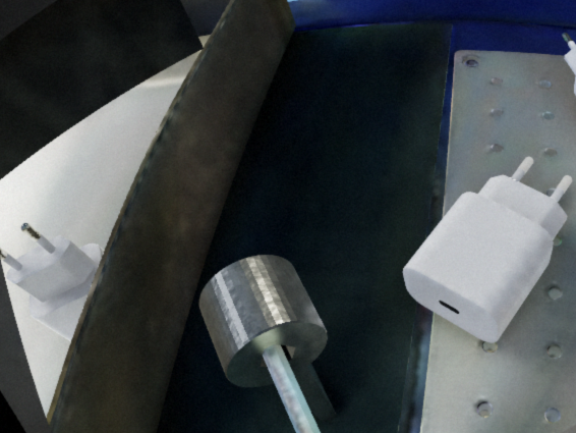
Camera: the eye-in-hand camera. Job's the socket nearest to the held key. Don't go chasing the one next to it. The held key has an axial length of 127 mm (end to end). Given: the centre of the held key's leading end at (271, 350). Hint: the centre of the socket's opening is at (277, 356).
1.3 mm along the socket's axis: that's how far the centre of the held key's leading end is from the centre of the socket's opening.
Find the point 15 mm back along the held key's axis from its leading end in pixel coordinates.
(292, 398)
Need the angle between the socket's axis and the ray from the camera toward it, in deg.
62
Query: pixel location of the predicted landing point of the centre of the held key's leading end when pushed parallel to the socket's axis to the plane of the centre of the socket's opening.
(269, 346)
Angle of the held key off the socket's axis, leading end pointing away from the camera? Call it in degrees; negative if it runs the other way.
-2
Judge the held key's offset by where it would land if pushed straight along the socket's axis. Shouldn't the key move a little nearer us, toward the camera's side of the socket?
No
